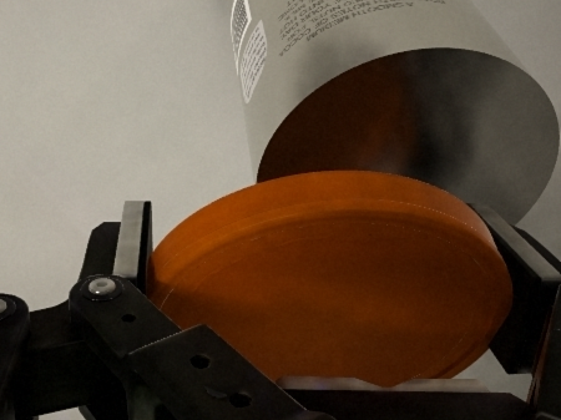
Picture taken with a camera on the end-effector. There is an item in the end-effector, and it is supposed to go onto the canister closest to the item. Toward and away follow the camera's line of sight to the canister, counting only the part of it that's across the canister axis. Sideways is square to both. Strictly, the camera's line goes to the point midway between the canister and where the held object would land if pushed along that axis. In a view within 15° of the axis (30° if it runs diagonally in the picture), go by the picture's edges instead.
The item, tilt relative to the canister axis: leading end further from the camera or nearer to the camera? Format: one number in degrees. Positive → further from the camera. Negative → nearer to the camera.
-5

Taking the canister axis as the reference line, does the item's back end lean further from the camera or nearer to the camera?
further

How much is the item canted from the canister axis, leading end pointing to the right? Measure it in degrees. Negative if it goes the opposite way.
1

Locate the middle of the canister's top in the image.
(402, 180)

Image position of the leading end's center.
(311, 297)

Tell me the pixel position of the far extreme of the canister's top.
(424, 273)

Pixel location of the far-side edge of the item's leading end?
(347, 378)

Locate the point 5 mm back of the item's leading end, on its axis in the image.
(315, 316)

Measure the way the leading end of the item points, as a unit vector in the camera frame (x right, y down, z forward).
[0.00, -0.72, 0.70]

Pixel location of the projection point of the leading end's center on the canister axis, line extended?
(441, 274)

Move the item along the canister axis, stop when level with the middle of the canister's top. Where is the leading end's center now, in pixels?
(291, 202)
